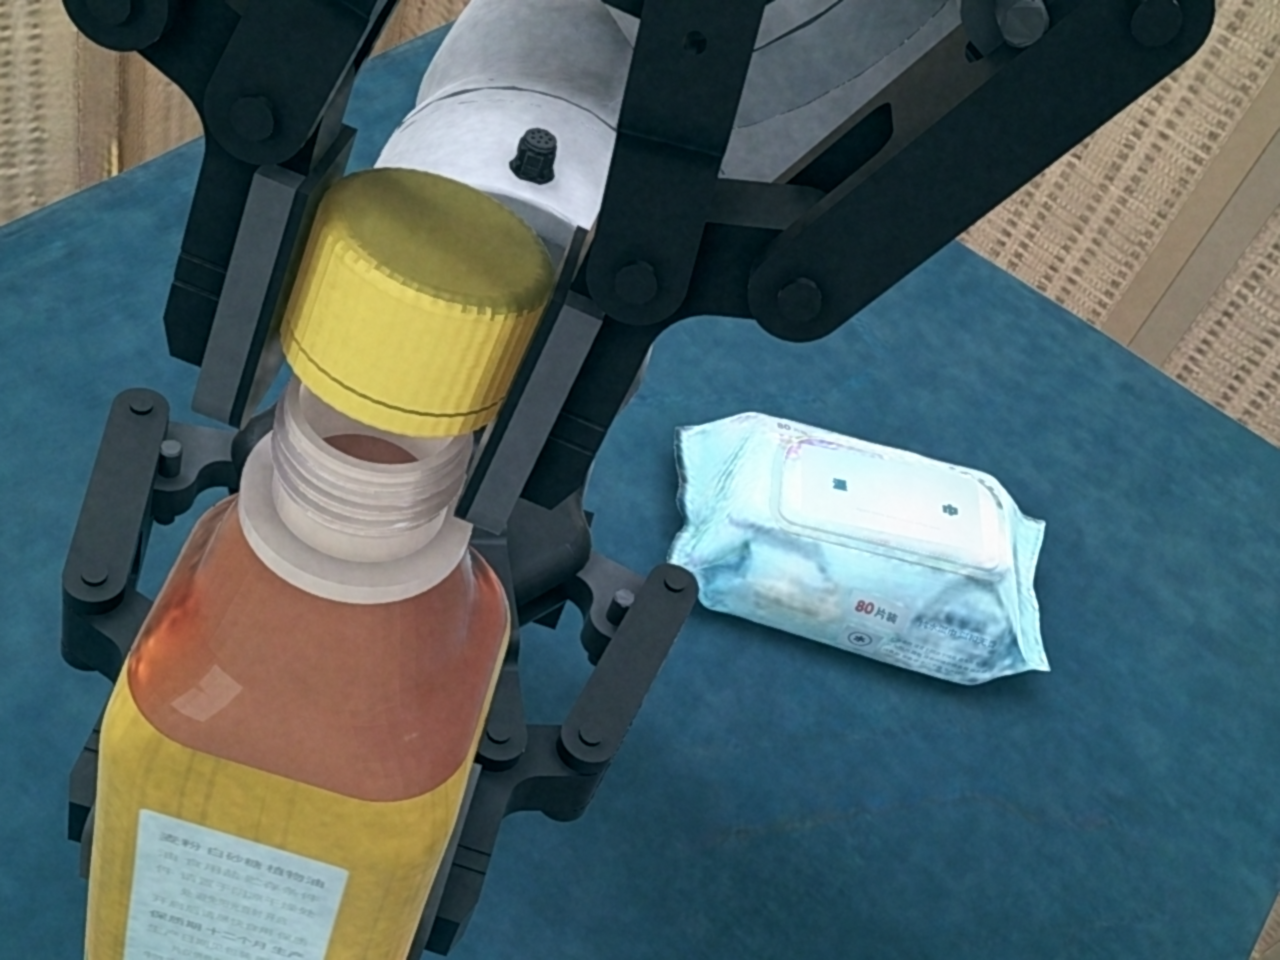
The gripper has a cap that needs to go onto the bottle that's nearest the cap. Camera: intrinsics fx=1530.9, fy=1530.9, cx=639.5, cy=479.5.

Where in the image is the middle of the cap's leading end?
[394, 362]
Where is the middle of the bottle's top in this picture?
[381, 404]
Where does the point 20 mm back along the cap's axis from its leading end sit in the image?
[440, 239]
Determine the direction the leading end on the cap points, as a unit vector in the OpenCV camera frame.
[-0.38, 0.72, 0.58]
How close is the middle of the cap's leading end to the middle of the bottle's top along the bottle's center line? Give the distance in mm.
6.4 mm
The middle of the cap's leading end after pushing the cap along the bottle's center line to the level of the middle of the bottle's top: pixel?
[387, 396]
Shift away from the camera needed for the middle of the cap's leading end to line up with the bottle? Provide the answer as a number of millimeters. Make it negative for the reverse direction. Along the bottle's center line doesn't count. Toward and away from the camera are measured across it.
-1.8
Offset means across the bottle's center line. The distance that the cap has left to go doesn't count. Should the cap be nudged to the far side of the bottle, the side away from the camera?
No
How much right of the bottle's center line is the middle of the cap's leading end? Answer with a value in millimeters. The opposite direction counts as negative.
0.6
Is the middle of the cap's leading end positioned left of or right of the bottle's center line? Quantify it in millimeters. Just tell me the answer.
Right, 0.6 mm
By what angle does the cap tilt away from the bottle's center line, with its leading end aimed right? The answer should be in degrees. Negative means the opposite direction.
-6
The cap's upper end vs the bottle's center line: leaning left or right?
Right
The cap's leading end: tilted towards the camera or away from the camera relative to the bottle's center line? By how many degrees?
Towards, 8°
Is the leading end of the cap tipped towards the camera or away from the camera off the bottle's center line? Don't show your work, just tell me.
Towards
